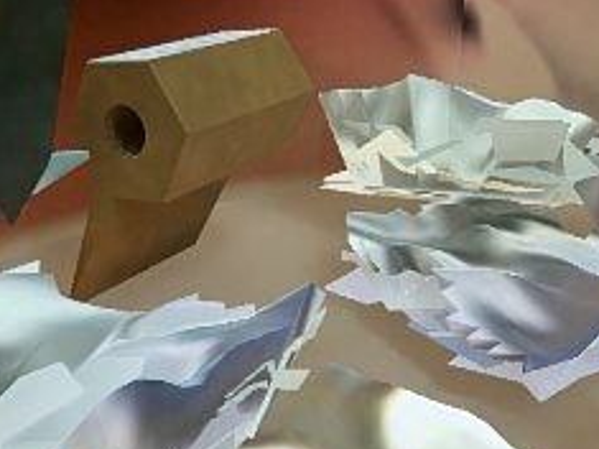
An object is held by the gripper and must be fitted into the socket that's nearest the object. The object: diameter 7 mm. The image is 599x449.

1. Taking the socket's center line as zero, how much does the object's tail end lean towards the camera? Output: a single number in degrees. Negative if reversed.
10
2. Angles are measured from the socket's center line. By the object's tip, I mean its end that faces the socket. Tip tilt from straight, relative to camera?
10° away from the camera.
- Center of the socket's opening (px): (124, 131)
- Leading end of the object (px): (85, 155)
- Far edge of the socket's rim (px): (105, 137)
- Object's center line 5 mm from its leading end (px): (67, 161)
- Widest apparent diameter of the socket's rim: 55 px
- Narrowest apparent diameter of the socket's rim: 40 px
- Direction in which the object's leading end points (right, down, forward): [0.47, -0.16, 0.87]
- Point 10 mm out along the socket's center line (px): (82, 144)
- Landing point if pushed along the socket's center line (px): (127, 140)
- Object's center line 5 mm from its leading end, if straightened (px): (63, 162)
